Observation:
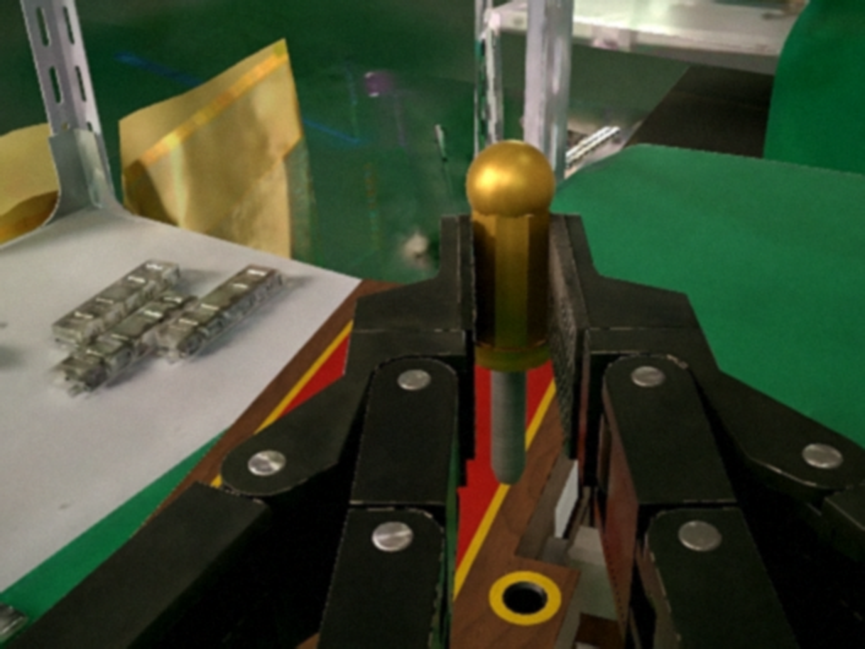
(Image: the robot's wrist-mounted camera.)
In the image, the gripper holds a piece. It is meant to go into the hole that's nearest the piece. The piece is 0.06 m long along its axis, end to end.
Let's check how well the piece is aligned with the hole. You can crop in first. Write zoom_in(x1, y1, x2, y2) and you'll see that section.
zoom_in(310, 259, 700, 649)
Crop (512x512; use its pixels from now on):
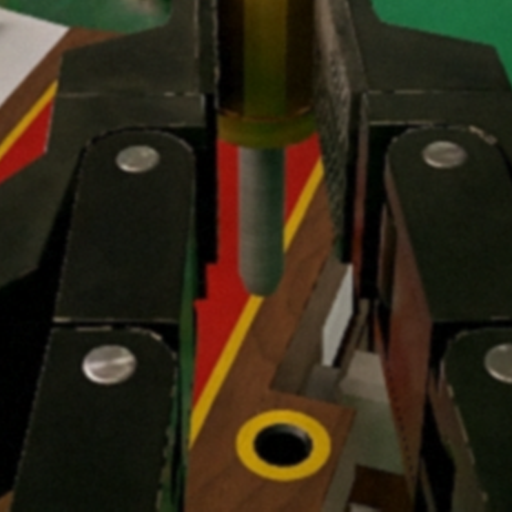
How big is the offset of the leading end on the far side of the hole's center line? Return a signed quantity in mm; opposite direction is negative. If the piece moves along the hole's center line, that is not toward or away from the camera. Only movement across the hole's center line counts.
6
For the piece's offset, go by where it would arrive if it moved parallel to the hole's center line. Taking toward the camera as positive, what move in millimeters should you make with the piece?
6 mm
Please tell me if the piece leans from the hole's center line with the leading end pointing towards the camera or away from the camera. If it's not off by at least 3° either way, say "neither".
towards
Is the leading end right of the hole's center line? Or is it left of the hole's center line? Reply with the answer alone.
left
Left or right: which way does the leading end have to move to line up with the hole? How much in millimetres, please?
right, 3 mm
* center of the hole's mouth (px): [283, 444]
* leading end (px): [261, 290]
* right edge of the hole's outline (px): [309, 444]
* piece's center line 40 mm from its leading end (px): [263, 7]
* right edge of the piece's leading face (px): [279, 290]
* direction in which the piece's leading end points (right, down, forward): [0.02, 0.92, 0.38]
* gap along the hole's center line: 23 mm
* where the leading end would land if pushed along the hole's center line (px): [263, 413]
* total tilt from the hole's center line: 8.6°
